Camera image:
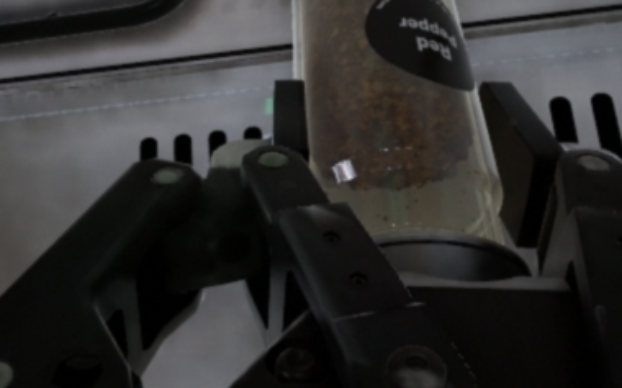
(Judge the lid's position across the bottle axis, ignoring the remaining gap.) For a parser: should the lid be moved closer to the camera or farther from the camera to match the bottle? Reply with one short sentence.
It should be moved closer to the camera.
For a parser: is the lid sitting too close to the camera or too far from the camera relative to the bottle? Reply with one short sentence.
It is too far from the camera.
